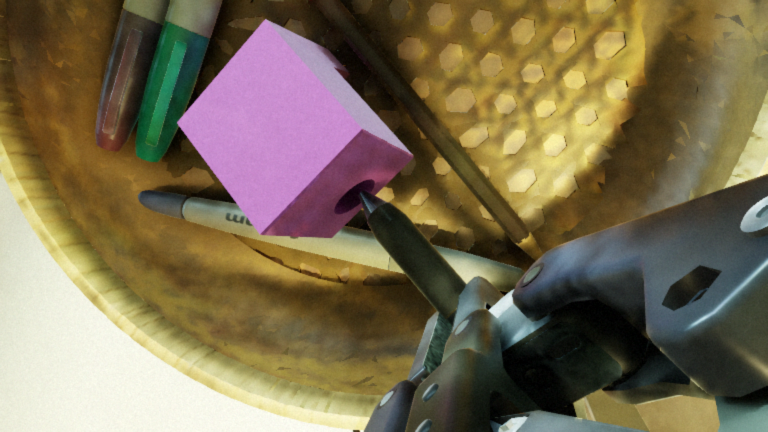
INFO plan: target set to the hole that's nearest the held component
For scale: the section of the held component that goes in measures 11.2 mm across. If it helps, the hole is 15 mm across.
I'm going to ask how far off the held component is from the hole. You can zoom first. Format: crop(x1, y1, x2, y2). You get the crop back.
crop(300, 130, 450, 280)
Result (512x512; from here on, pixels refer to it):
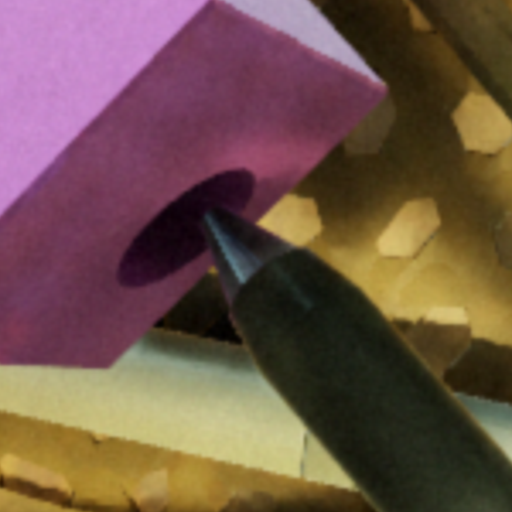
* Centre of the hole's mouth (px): (186, 229)
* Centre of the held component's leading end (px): (209, 213)
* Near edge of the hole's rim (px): (166, 205)
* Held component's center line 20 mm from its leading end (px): (356, 384)
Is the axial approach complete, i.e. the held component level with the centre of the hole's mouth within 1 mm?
Yes
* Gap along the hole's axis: 0.0 cm
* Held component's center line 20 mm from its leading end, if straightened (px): (354, 385)
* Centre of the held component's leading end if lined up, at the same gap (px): (189, 231)
